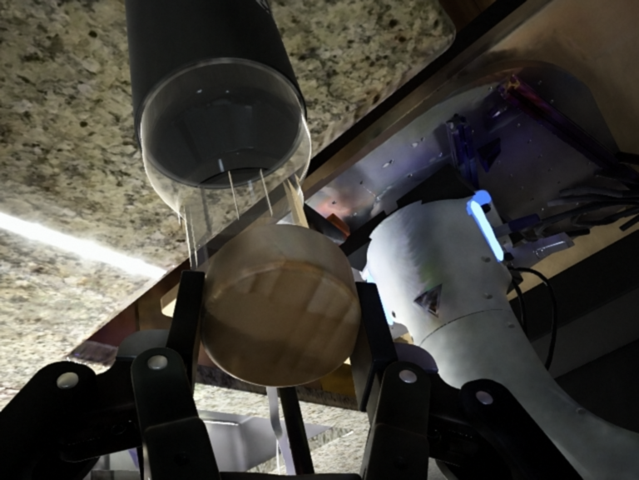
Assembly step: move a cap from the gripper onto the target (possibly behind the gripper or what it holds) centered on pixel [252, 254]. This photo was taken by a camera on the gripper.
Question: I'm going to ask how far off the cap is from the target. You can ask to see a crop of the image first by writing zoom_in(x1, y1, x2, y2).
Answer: zoom_in(90, 110, 400, 420)
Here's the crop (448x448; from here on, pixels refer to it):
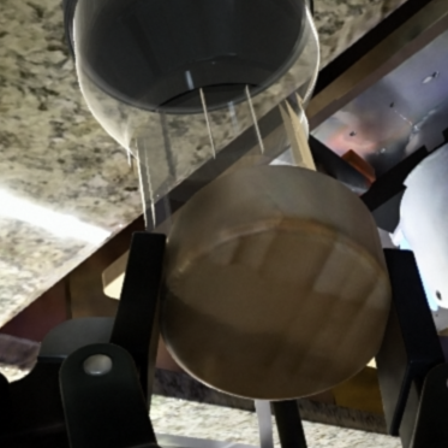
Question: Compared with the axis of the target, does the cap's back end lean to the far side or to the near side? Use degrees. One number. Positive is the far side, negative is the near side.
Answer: -22
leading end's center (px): (275, 254)
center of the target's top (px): (234, 208)
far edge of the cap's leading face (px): (286, 332)
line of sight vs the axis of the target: 55°
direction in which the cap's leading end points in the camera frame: [-0.08, -0.54, 0.84]
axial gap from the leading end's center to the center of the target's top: 15.3 mm
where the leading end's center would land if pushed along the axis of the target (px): (262, 202)
